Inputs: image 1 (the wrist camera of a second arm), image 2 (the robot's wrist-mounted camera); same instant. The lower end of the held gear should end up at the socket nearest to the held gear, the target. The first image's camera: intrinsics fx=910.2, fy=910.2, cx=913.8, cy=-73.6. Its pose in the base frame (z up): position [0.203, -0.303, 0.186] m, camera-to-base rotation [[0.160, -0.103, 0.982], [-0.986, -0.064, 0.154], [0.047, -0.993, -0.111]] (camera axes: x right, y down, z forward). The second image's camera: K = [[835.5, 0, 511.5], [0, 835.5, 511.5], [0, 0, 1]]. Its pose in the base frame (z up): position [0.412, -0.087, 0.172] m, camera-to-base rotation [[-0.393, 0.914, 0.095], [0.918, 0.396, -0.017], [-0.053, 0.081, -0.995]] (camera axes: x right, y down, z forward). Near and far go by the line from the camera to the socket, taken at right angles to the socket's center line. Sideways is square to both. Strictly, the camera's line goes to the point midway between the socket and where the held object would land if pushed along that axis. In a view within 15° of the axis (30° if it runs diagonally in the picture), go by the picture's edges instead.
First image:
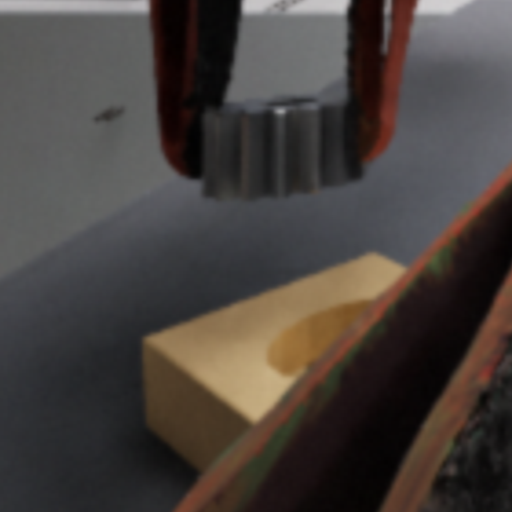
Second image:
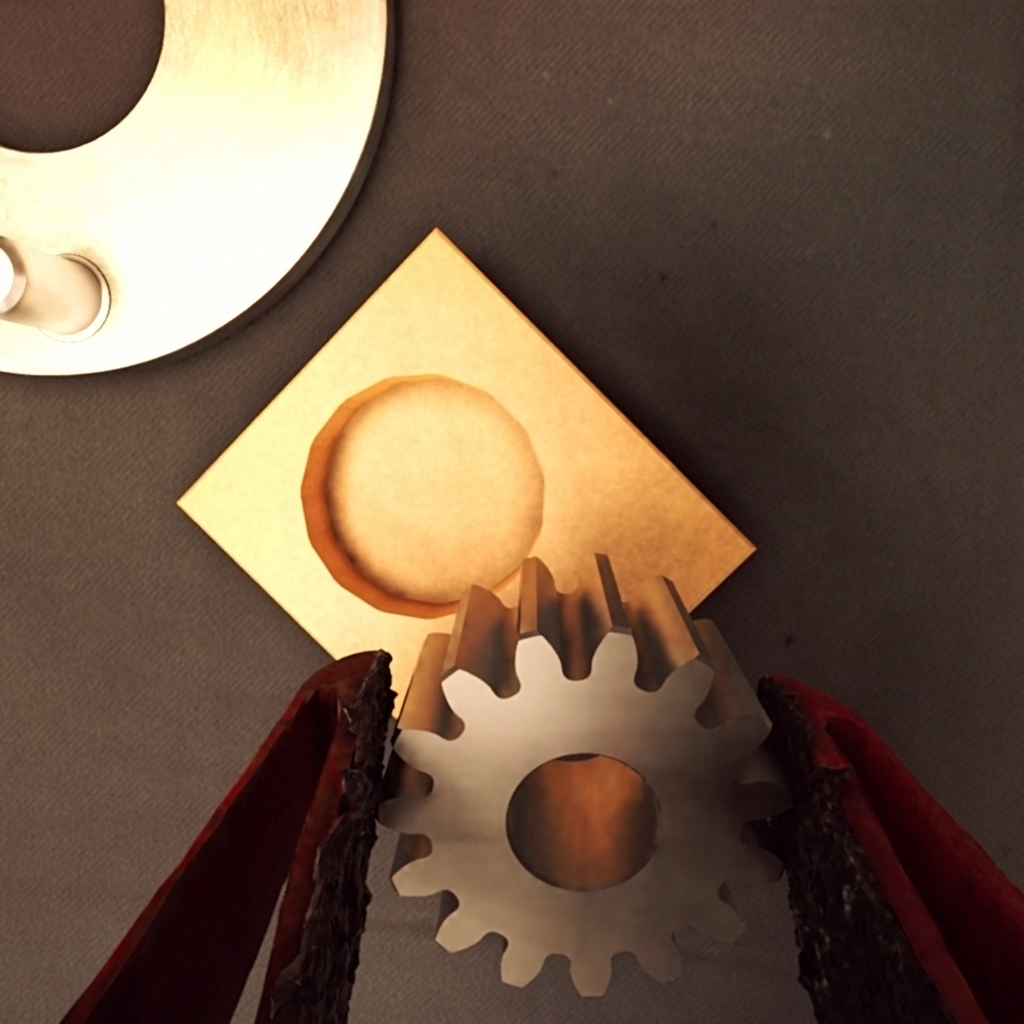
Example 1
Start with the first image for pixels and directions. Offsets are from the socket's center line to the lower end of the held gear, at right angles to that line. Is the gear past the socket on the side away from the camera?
Yes

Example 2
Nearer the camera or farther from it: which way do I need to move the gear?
Nearer the camera.

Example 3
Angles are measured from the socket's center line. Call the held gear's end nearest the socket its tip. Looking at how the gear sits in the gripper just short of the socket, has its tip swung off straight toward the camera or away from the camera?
Its tip has swung 9.1° toward the camera.

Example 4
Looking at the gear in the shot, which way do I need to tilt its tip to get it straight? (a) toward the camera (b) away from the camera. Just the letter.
b

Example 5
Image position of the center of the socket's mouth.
(354, 335)

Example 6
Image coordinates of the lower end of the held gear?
(288, 184)

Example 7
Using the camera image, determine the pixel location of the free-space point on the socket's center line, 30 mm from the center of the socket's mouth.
(352, 238)

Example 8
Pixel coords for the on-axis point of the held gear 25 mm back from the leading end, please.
(288, 103)

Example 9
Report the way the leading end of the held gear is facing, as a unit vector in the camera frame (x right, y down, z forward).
[0.02, 1.00, -0.03]

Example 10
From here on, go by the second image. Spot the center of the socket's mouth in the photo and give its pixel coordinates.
(421, 497)

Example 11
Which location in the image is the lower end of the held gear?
(572, 707)

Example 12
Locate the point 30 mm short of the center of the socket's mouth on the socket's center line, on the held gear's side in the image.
(387, 511)

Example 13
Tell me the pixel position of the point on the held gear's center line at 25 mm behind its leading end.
(583, 822)

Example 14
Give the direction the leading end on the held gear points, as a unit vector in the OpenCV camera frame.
[0.02, -0.24, 0.97]

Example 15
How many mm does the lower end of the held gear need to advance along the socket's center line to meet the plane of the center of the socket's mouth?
38.0 mm

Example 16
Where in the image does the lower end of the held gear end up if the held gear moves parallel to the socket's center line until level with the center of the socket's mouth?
(568, 639)

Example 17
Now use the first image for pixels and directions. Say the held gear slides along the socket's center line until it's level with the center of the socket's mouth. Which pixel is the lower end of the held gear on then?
(291, 299)
